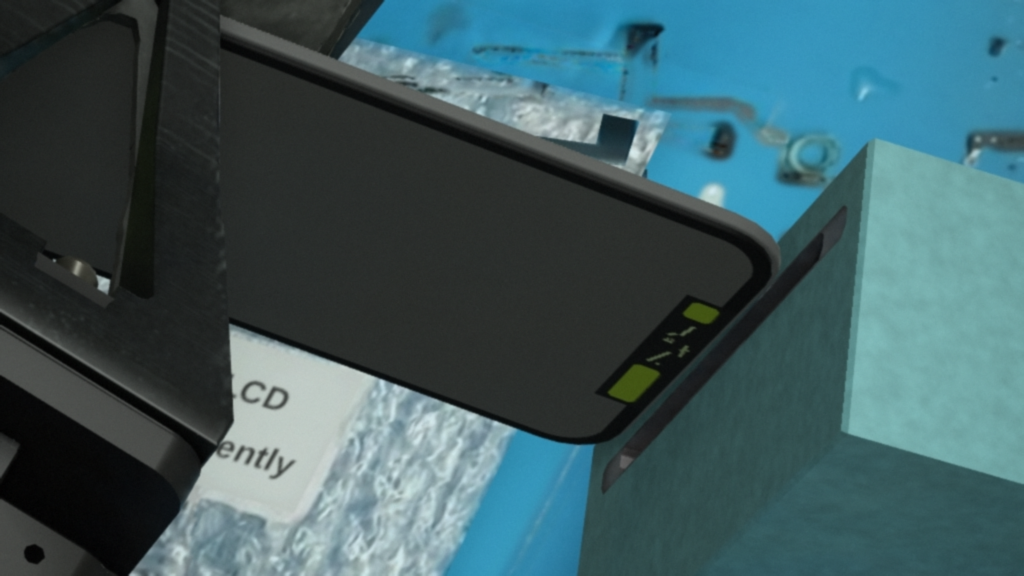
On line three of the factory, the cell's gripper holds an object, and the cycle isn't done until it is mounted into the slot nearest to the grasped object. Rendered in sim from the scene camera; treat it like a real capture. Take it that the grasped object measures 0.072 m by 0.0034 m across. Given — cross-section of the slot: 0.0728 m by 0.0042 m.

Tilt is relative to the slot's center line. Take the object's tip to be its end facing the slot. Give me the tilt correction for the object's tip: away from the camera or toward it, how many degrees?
Away from the camera, 2°
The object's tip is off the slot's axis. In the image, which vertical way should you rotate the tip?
Up
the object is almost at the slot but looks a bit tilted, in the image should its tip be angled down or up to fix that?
its tip should be angled up.
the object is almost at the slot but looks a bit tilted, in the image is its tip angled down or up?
its tip is angled down.
